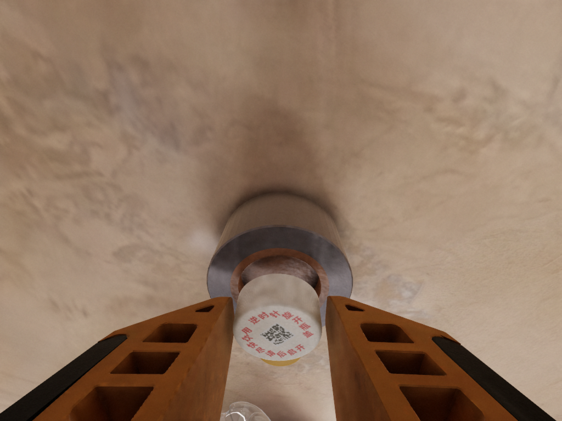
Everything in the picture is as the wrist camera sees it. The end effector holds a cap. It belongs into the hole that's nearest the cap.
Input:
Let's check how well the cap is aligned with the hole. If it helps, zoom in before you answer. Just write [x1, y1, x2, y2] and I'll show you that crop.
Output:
[200, 210, 360, 370]
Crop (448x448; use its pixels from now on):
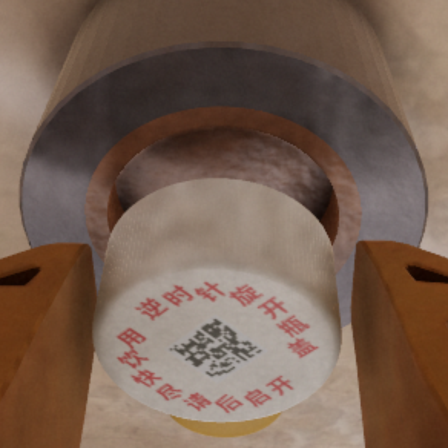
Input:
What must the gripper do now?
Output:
Move the cap 1.6 mm away from the camera. Then push it straight in.
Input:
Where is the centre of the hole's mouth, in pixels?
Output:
x=222, y=220
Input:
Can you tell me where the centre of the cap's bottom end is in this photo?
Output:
x=219, y=264
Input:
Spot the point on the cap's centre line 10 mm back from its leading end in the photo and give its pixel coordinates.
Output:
x=217, y=329
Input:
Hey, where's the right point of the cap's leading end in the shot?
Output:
x=333, y=268
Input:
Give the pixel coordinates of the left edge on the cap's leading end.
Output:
x=106, y=259
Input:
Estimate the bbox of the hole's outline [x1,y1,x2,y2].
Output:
[107, 126, 338, 302]
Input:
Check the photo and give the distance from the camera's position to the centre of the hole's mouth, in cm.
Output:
11.0 cm
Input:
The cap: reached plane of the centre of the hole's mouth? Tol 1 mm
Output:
no
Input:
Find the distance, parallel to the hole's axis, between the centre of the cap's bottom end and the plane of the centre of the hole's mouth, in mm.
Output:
9.7 mm
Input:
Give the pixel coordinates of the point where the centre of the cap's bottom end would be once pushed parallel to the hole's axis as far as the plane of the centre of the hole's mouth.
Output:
x=221, y=212
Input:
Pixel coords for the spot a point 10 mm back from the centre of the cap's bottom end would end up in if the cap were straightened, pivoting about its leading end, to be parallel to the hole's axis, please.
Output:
x=217, y=327
